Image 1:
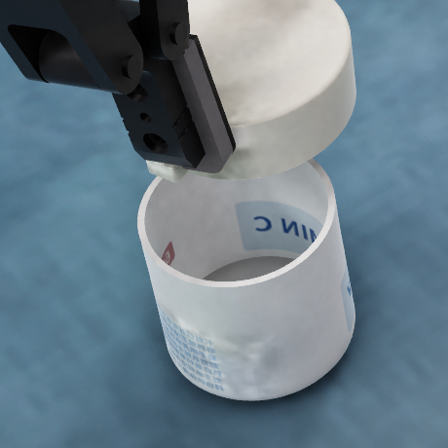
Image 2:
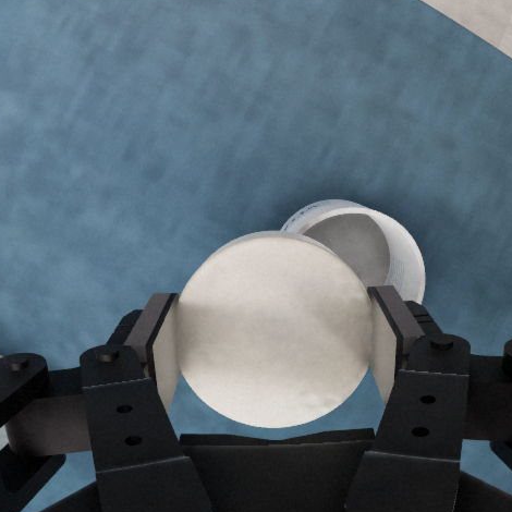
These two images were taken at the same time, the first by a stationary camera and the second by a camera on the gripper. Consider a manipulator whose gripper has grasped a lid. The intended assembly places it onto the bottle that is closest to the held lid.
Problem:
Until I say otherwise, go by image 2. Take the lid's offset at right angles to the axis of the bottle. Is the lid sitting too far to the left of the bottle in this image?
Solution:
Yes
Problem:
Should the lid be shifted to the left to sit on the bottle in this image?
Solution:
No
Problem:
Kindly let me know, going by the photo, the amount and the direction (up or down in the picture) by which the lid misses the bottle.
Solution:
Down, 8.2 mm
